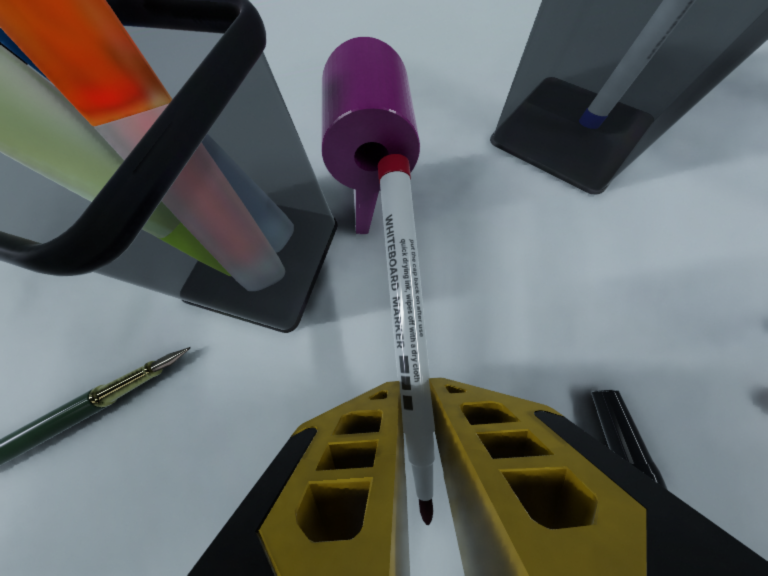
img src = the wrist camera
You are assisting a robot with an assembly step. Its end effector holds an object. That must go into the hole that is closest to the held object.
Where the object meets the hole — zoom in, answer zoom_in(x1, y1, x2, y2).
zoom_in(310, 90, 510, 290)
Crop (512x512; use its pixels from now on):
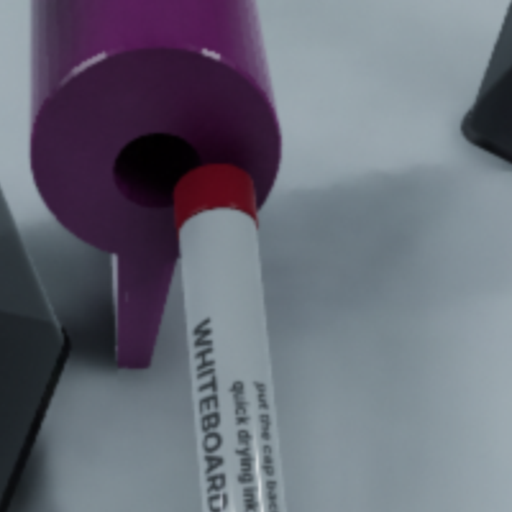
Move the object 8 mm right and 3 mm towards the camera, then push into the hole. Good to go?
No. That move goes the wrong way. Swing the object's back end 11 deg towards the camera, pivoting on its leading end. Move the object 8 mm left and 3 mm towards the camera. Then guide it straight in.
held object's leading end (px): (213, 190)
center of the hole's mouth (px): (157, 173)
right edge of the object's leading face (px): (253, 185)
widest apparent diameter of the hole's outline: 89 px
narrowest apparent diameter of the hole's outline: 75 px
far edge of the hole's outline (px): (163, 208)
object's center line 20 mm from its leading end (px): (224, 306)
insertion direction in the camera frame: [-0.09, -0.94, 0.33]
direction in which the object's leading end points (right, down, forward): [-0.08, -0.98, 0.15]
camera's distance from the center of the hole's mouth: 11.2 cm
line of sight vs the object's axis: 54 deg
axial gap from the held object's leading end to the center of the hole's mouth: 2 mm
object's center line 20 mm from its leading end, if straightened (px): (226, 292)
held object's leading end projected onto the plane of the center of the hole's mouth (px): (212, 181)
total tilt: 11 deg
